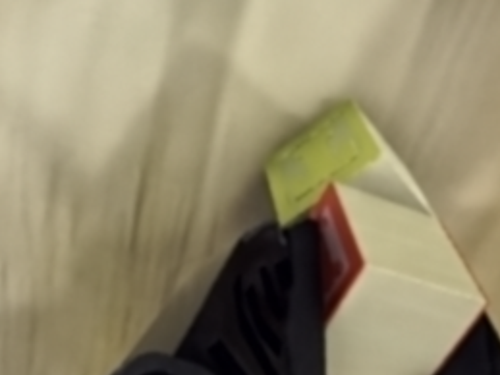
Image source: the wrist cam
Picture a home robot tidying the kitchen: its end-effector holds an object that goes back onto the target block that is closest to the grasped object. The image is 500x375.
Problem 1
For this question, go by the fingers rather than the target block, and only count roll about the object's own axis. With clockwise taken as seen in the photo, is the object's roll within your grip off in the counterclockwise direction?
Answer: Yes
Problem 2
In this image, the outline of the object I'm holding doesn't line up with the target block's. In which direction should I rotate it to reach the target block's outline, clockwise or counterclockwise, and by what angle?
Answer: Clockwise, 26°.
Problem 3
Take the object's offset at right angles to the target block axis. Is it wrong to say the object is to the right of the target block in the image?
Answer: Yes
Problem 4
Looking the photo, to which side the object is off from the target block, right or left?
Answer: Left
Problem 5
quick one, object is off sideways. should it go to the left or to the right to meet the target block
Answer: to the right
